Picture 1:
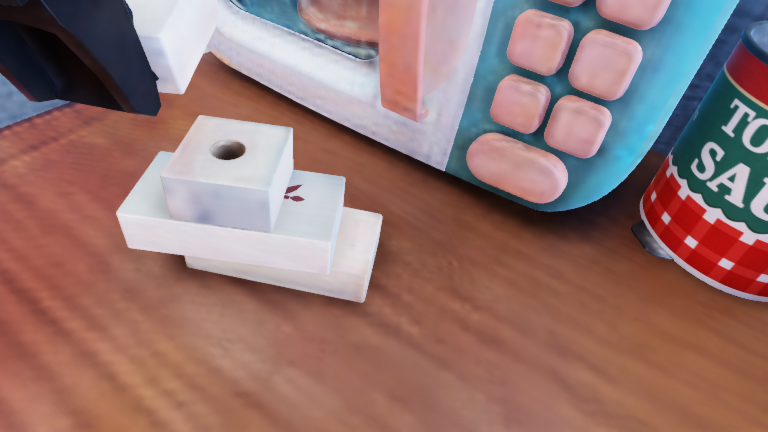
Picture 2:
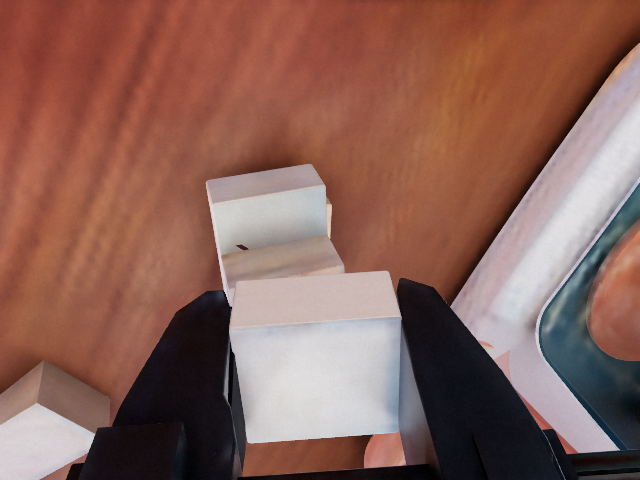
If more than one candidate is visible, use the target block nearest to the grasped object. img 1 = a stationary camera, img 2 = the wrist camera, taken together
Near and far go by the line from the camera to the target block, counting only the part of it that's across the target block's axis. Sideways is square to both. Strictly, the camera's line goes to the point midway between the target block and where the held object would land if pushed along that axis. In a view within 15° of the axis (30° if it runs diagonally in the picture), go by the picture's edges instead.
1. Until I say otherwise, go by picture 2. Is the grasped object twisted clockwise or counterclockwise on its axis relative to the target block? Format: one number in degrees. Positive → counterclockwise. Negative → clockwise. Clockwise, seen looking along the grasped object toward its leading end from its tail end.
-1
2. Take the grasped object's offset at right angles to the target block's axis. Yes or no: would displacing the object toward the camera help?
No
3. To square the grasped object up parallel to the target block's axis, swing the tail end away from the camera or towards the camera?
Away
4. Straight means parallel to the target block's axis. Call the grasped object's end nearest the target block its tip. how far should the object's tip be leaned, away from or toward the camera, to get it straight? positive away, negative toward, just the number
-6°
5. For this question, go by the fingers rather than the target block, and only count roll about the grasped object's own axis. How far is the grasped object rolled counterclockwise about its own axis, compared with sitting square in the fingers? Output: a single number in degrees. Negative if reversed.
0
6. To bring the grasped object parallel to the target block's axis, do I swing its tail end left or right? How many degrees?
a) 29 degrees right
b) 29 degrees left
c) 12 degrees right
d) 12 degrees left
c
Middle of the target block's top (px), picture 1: (231, 149)
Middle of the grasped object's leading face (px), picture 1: (144, 47)
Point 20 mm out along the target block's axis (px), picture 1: (224, 84)
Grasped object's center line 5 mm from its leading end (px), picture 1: (137, 29)
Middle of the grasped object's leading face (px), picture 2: (316, 332)
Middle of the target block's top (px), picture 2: (292, 319)
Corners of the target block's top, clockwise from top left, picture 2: (228, 288), (345, 264), (348, 346), (242, 371)
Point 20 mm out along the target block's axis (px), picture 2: (311, 372)
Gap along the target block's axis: 27.1 mm
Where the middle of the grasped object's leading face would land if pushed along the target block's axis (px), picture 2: (287, 262)
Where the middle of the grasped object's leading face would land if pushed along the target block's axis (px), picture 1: (165, 139)
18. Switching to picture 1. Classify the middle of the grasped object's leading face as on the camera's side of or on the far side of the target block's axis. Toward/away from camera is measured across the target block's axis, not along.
Far side
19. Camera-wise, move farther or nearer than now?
Nearer
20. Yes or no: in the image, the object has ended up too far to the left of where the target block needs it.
Yes
